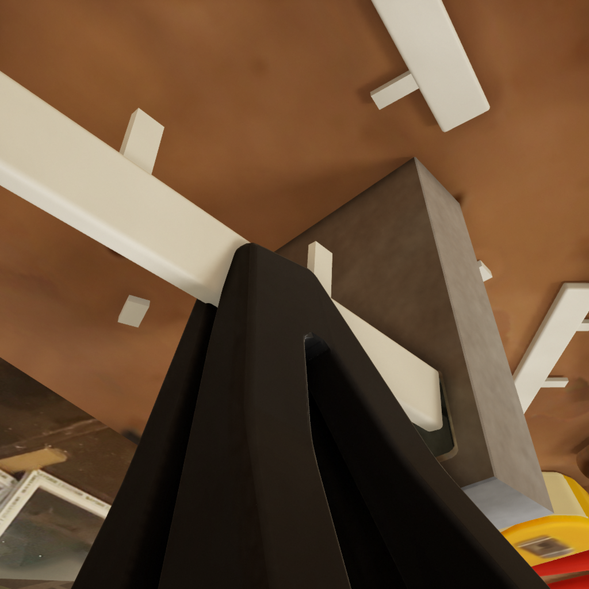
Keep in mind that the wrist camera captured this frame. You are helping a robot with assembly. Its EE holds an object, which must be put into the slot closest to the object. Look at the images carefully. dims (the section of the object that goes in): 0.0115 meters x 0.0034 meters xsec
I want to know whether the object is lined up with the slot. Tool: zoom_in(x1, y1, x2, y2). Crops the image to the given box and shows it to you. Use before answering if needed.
zoom_in(340, 330, 520, 510)
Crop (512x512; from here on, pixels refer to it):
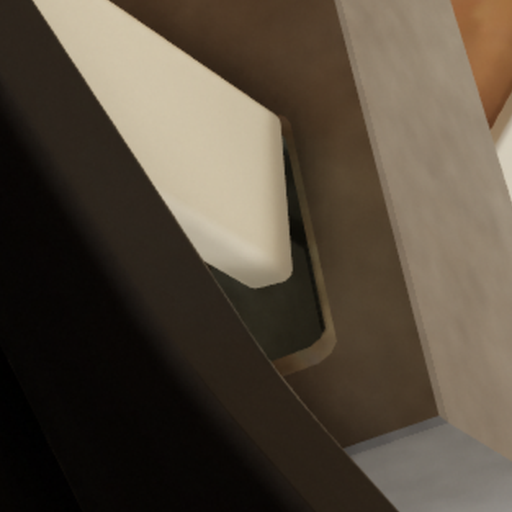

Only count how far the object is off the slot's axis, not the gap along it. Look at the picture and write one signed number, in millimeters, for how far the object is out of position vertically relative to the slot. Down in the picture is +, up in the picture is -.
-3 mm

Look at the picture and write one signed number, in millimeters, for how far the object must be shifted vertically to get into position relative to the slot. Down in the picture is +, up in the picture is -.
+3 mm

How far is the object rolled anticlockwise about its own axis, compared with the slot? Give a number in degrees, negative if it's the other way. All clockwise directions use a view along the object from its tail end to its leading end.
-8

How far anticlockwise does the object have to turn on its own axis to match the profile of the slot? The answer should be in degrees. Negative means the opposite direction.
8

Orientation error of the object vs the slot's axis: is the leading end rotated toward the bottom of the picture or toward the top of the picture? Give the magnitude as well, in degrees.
up, 1°
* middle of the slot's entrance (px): (256, 247)
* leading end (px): (268, 202)
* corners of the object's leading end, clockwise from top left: (240, 129), (284, 114), (298, 282), (251, 294)
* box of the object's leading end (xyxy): [240, 114, 298, 294]
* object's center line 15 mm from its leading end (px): (127, 114)
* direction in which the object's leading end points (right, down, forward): [0.68, 0.45, 0.57]
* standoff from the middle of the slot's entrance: 0.001 m
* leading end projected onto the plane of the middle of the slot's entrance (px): (276, 208)
